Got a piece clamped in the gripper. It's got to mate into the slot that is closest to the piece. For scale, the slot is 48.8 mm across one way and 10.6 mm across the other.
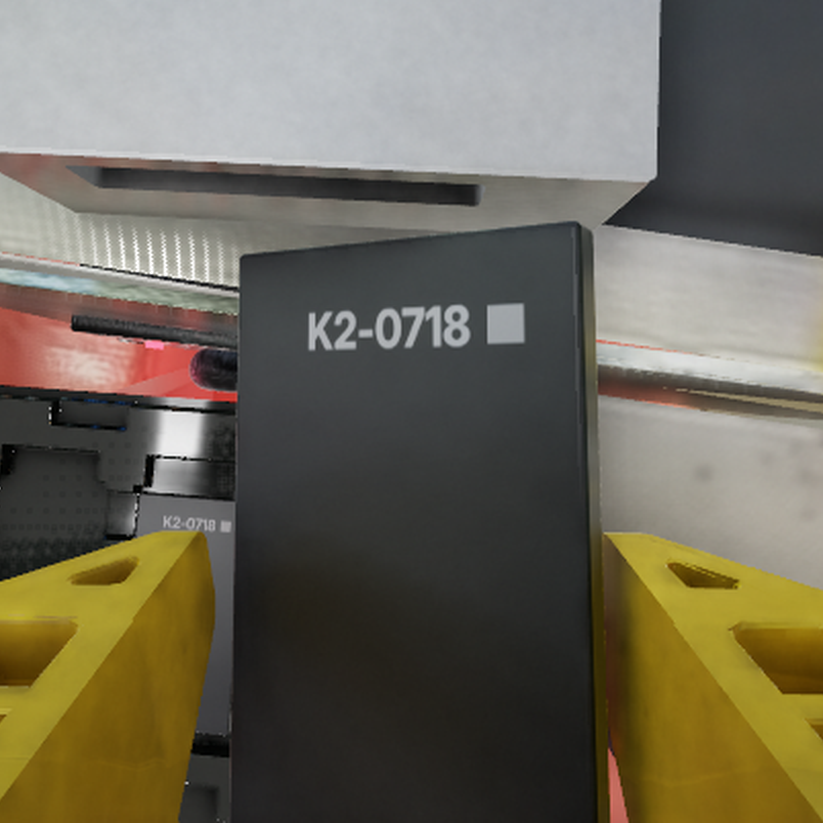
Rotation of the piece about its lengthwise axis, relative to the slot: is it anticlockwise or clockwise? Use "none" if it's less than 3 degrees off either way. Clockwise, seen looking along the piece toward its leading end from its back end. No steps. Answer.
anticlockwise
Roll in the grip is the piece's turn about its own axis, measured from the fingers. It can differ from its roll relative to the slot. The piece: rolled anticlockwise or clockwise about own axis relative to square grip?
anticlockwise
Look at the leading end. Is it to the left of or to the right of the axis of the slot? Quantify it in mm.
right, 15 mm
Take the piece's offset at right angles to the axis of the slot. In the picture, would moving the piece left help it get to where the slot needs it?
Yes
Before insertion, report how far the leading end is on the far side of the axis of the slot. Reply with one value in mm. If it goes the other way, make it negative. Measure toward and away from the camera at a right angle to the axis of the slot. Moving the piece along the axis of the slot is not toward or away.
-1
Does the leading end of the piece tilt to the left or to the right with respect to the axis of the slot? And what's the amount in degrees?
left, 3.4 degrees
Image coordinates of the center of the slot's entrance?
(278, 186)
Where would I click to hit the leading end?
(400, 242)
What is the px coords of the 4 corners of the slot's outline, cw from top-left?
(61, 164), (486, 184), (479, 206), (97, 187)
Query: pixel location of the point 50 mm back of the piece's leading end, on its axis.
(402, 681)
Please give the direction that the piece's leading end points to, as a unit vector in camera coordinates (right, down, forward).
[0.00, -0.99, 0.11]
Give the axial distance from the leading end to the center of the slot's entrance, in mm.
6 mm
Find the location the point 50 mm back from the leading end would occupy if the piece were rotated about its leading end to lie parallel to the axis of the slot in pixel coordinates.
(375, 680)
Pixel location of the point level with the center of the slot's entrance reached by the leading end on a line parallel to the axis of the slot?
(403, 193)
